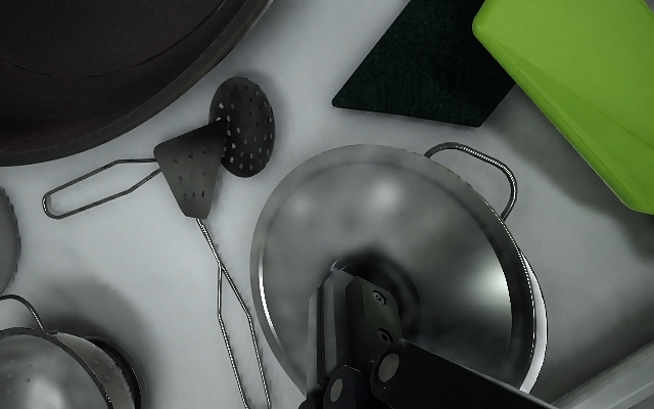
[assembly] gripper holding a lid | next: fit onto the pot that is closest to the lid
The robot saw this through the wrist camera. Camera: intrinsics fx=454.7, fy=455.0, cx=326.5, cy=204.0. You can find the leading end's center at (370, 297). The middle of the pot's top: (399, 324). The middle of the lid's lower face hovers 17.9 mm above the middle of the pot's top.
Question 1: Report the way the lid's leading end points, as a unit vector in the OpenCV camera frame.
[0.52, -0.16, 0.84]
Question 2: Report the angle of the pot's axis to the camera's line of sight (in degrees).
23 degrees
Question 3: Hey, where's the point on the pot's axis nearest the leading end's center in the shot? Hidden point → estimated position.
(394, 344)
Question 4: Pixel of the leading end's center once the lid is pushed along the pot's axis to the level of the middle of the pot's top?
(378, 281)
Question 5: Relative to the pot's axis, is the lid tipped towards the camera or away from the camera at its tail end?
Away
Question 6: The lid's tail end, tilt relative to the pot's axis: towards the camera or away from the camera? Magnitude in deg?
Away, 8 degrees
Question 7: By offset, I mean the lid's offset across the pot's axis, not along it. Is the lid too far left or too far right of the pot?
left
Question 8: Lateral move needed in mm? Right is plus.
12 mm
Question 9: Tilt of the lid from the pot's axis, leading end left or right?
Right
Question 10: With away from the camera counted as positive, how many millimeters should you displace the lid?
12 mm
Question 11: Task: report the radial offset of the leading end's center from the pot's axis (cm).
1.7 cm
